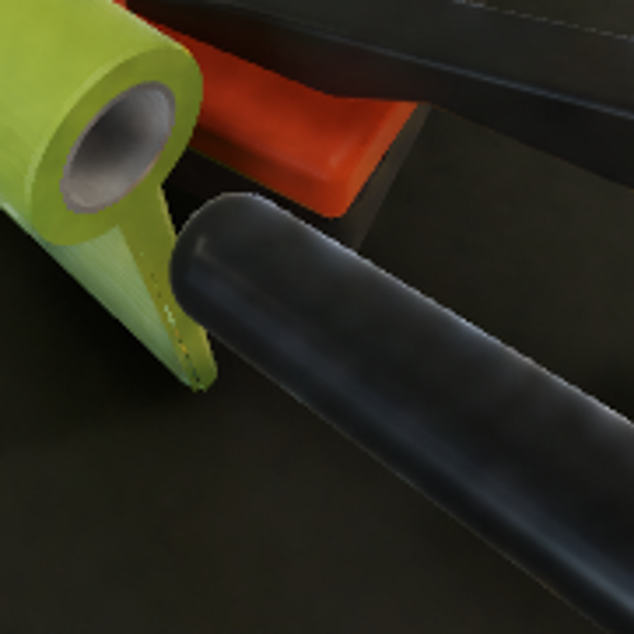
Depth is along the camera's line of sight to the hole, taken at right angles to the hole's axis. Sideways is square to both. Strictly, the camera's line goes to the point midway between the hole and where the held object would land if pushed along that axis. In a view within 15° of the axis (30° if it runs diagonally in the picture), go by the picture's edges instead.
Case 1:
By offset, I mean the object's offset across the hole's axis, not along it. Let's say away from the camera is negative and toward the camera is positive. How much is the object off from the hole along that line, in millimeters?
-1.4 mm

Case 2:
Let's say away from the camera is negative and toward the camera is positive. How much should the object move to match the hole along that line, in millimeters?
+1.4 mm

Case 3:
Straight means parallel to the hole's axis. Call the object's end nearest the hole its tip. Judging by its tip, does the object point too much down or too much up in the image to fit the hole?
down

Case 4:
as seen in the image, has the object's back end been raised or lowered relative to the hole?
it's been raised.

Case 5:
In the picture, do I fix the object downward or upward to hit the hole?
Fix it upward in the picture.

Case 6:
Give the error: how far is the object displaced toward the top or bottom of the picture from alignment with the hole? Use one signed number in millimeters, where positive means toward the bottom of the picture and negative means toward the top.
+1.6 mm

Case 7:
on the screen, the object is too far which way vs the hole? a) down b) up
a
